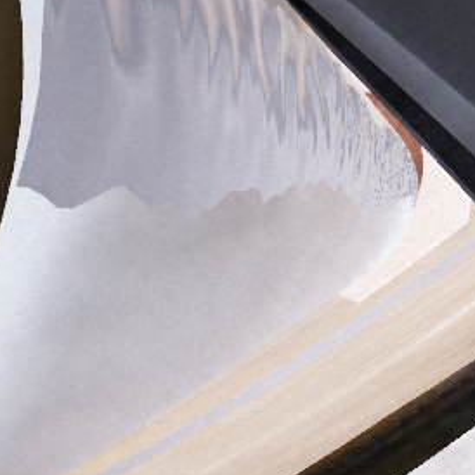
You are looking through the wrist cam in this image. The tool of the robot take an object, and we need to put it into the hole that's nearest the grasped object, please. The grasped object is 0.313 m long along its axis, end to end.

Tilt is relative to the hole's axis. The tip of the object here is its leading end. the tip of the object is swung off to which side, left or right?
left
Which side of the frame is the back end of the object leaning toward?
Right
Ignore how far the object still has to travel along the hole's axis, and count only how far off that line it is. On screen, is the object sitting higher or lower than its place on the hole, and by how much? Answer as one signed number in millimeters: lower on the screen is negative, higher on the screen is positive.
-4.1 mm
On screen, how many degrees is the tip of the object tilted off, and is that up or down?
6.1°, down
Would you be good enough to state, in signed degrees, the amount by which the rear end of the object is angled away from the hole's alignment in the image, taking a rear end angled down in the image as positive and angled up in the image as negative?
-6.1°
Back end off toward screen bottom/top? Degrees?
Toward screen top, 6.1°
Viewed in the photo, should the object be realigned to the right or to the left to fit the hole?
Left
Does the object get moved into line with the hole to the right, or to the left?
left
